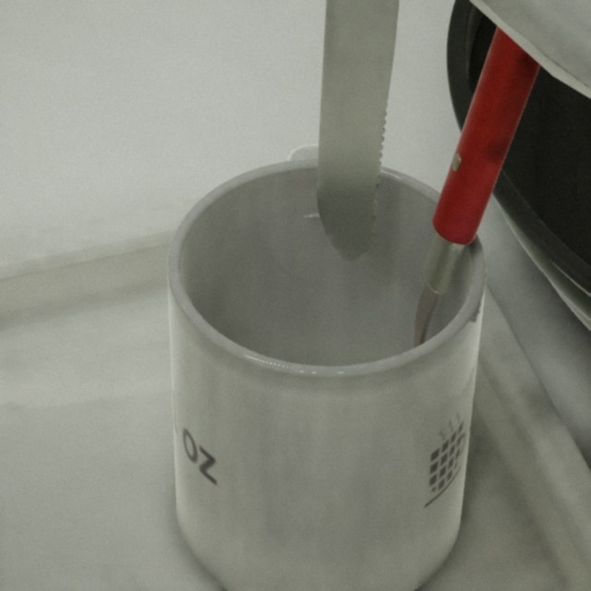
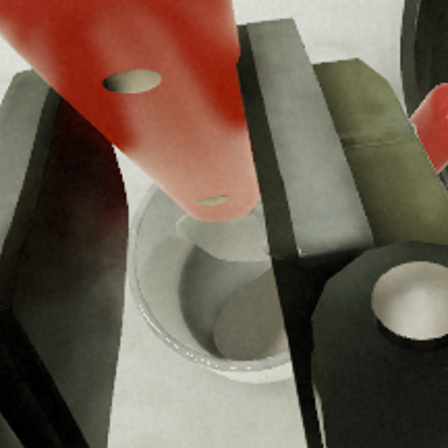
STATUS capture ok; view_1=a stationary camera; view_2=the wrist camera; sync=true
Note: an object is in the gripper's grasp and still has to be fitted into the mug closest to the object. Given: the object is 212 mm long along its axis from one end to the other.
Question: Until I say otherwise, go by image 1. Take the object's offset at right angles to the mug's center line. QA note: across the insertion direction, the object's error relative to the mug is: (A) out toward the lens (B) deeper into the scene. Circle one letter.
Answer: A
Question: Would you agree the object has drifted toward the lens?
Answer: Yes
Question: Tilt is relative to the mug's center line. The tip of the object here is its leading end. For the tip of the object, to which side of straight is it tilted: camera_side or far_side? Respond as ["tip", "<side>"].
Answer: ["tip", "far_side"]
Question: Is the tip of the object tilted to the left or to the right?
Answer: The tip is tilted to the left.
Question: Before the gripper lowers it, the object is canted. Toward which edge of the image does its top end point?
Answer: Right
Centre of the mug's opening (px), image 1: [327, 259]
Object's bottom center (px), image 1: [350, 260]
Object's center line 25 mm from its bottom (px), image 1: [356, 192]
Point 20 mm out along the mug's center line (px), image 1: [328, 200]
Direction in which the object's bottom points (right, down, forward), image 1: [-0.04, 0.65, 0.76]
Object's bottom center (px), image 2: [256, 259]
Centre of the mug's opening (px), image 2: [242, 249]
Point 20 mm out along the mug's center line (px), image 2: [236, 236]
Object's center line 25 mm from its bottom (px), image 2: [251, 251]
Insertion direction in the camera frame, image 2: [0.06, 0.32, 0.95]
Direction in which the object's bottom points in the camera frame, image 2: [0.06, 0.22, 0.97]
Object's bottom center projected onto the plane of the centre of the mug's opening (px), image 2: [257, 261]
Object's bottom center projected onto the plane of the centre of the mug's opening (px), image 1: [350, 267]
